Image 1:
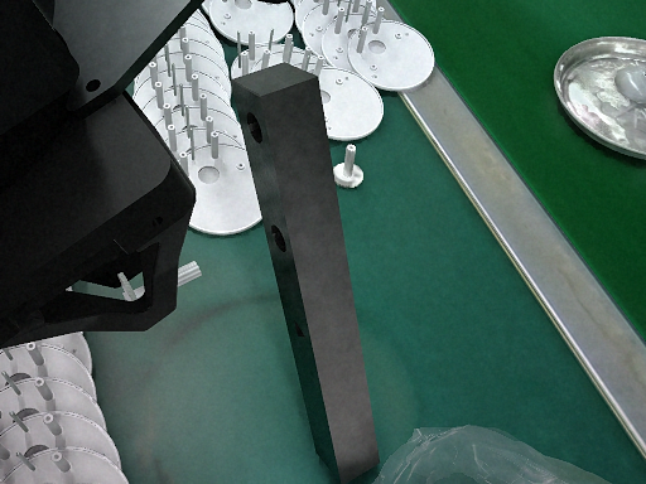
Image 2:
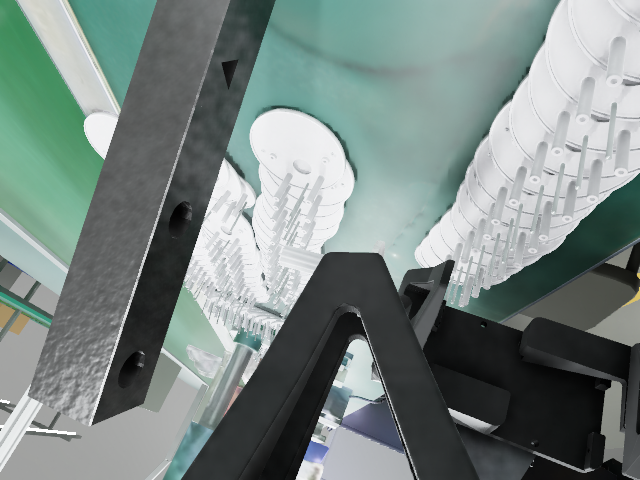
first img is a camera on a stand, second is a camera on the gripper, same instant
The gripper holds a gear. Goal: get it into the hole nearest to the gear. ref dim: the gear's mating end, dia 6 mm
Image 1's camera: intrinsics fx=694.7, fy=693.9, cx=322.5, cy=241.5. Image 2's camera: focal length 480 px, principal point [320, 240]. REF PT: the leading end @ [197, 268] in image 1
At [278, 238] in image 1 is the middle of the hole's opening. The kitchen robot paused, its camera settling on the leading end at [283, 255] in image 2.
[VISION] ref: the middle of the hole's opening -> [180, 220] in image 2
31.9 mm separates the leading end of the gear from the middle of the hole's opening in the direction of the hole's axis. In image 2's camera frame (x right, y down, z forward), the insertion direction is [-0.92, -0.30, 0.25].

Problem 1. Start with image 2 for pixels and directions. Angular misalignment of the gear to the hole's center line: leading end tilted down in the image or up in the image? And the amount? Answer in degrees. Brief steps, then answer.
Leading end at [283, 255]
10 mm back along its center line: [317, 264]
If it were straight, that would be at [317, 266]
The difference has a component of 2.2 px up in the image
At about 3.67 px/mm, that's 2.2 / 3.67 = 0.6 mm
Its tail end leans asin(0.6 / 10) = 3° that way, so its leading end points down in the image
Answer: down, 3°
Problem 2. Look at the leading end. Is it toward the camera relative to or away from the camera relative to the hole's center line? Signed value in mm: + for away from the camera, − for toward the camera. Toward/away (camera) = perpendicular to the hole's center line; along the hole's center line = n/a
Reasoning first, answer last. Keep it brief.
Image 2: leading end at [283, 255], hole at [180, 220]
Image 1: leading end at [197, 268], hole at [278, 238]
Let g be the gap along the axis, d the offset away from image 2's camera, and s the offset downward in image 2
s ≈ 0.0 mm
In image 2 it looks 29.1 mm out along the axis: 0.86 g + 0.51 d = 29.1
In image 1 it looks -1.8 mm across the axis (down is positive): -0.59 d - 0.81 s = -1.8
Solving: g = 32.0 mm, d = 3.1 mm
Answer: 3.1
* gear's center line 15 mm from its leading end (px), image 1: [159, 286]
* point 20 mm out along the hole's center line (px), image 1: [230, 259]
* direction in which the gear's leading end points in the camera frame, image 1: [0.84, -0.43, 0.33]
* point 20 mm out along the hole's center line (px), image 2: [241, 240]
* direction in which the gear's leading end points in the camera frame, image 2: [-0.94, -0.24, 0.25]
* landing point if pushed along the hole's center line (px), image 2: [186, 221]
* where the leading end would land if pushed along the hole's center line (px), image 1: [274, 234]
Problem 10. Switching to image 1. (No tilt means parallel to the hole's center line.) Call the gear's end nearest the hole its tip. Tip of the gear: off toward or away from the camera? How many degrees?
Toward, 2°
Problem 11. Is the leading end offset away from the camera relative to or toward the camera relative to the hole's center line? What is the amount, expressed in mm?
away, 2.6 mm
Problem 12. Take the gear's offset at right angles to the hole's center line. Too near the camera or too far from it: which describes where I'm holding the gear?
Too far from it.
